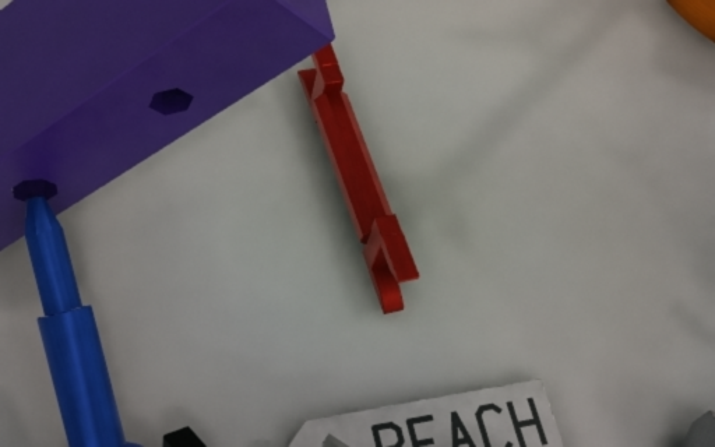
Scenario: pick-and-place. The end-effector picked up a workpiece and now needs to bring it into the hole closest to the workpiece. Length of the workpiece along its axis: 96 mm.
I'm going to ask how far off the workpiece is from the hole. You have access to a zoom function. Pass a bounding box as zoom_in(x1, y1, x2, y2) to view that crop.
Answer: zoom_in(0, 150, 170, 320)
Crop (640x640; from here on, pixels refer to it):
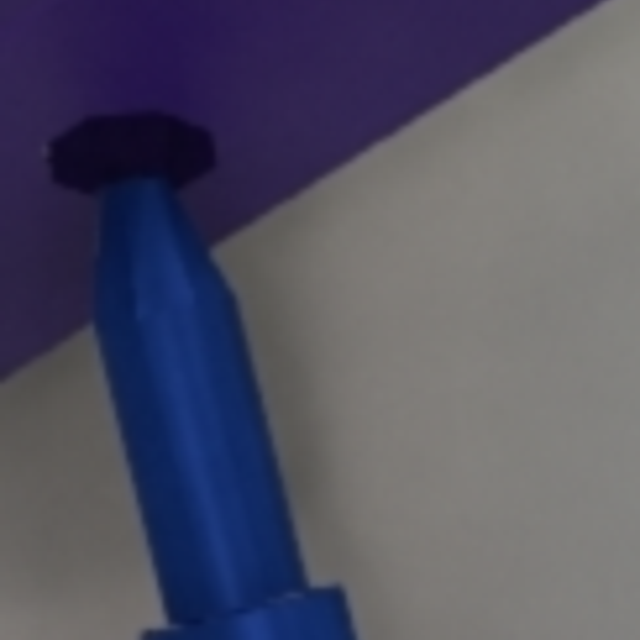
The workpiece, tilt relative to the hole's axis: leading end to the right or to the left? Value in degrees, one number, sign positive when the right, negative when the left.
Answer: -9
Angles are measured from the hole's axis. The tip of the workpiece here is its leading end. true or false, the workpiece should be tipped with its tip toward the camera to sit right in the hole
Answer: false
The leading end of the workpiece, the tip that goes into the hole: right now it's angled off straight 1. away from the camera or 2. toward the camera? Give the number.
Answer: 2
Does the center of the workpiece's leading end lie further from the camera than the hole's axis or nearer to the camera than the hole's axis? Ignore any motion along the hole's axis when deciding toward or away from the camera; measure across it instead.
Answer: Further
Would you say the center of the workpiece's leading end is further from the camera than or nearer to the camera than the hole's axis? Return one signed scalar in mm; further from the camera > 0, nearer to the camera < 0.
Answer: 1.5
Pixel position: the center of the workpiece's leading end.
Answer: (130, 181)
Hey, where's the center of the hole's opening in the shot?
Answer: (131, 156)
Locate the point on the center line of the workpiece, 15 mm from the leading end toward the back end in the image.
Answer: (187, 405)
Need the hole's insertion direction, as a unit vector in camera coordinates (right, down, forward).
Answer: [-0.21, -0.86, 0.46]
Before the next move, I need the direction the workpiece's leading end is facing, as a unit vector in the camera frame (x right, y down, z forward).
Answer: [-0.24, -0.97, -0.01]
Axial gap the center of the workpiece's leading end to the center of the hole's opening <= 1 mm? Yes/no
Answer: Yes
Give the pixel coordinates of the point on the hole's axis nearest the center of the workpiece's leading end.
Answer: (132, 168)
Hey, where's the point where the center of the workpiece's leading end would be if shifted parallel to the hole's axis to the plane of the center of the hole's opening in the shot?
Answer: (129, 169)
